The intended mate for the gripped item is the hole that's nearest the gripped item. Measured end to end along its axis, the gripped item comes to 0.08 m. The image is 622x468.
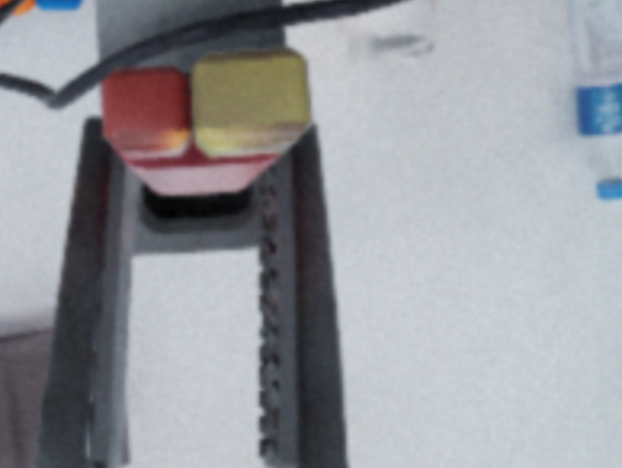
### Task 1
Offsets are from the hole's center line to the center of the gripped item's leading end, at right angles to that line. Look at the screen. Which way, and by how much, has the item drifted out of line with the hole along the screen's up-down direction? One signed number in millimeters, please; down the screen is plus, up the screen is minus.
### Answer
-6.8 mm

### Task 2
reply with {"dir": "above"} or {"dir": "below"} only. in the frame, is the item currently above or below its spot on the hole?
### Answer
{"dir": "above"}

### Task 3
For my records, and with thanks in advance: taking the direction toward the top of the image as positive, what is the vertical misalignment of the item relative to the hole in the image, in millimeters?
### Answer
+6.8 mm

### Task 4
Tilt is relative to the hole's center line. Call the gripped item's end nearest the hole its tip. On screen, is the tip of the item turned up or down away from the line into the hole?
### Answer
down
